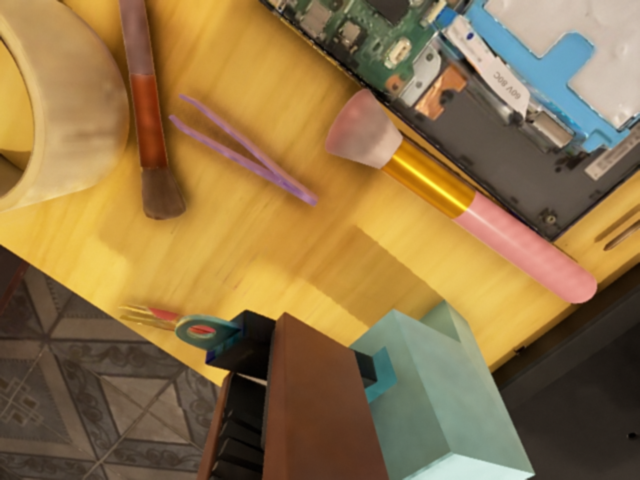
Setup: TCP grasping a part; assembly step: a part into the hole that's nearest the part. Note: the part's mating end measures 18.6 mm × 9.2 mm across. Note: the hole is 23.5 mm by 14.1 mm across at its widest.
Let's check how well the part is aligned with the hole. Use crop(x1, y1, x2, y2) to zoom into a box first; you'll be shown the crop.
crop(170, 190, 460, 480)
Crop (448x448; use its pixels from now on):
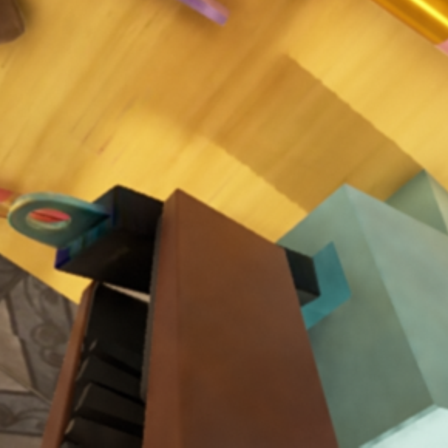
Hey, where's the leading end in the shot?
(290, 293)
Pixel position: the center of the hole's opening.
(305, 295)
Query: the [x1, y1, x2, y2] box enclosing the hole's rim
[265, 240, 352, 350]
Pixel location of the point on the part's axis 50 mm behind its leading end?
(104, 231)
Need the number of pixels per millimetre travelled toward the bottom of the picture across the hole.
4.6
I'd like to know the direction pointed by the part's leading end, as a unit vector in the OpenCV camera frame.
[0.75, 0.43, 0.50]
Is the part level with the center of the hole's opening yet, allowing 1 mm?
yes
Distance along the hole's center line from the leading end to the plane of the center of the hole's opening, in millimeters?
0.4 mm
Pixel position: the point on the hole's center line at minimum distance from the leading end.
(304, 294)
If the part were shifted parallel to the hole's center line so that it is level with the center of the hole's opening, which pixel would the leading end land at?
(291, 293)
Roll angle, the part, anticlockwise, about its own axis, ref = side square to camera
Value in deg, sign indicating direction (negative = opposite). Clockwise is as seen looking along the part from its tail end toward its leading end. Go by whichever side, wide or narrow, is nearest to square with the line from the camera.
36
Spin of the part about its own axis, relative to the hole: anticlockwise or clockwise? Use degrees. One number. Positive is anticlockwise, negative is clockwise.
-7
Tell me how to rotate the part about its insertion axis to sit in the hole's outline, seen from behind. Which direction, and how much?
Counterclockwise, 7 degrees
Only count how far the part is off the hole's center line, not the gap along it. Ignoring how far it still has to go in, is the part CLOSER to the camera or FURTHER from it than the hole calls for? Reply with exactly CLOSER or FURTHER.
FURTHER
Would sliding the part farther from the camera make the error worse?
Yes
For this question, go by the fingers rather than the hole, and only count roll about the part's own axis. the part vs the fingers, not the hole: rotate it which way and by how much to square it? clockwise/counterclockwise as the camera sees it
counterclockwise, 11°
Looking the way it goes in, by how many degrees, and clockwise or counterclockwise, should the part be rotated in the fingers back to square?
It should be rotated 11° counterclockwise back to square.
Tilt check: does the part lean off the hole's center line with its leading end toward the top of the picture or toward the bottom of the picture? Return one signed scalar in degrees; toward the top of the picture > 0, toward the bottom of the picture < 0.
0
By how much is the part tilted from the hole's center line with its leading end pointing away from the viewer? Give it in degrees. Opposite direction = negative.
2
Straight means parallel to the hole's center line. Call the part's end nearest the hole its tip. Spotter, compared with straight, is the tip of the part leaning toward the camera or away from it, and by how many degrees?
Away from the camera, 2°
